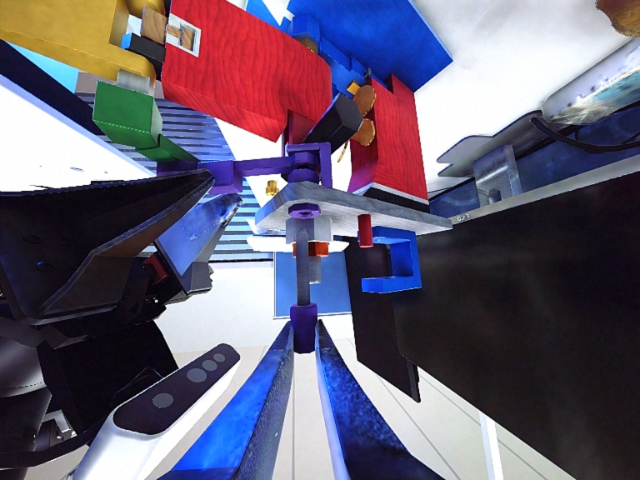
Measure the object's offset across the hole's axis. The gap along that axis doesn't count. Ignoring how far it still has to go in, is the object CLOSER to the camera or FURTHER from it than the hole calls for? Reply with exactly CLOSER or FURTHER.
CLOSER
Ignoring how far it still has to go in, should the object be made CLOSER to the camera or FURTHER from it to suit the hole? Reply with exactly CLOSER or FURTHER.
FURTHER
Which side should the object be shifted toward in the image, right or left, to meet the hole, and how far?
Right, 2.2 mm
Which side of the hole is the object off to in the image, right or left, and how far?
Left, 2.2 mm
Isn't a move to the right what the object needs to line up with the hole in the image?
Yes
